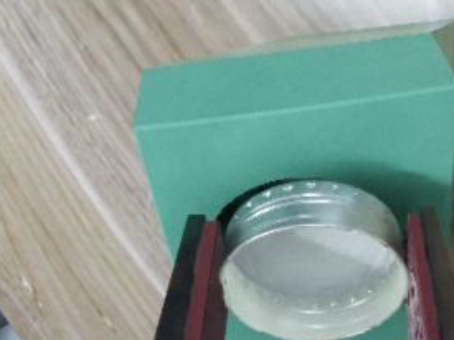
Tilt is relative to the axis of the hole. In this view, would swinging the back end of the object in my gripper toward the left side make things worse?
Yes

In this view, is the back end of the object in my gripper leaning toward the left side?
Yes

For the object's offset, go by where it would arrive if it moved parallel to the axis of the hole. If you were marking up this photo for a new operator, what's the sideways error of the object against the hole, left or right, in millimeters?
Right, 4 mm

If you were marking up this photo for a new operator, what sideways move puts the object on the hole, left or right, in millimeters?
Left, 4 mm

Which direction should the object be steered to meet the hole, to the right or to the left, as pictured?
It should be steered to the left.

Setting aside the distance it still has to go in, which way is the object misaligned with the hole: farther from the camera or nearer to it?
Nearer

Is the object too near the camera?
Yes

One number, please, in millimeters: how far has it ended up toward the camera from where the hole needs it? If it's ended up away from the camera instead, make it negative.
+9 mm
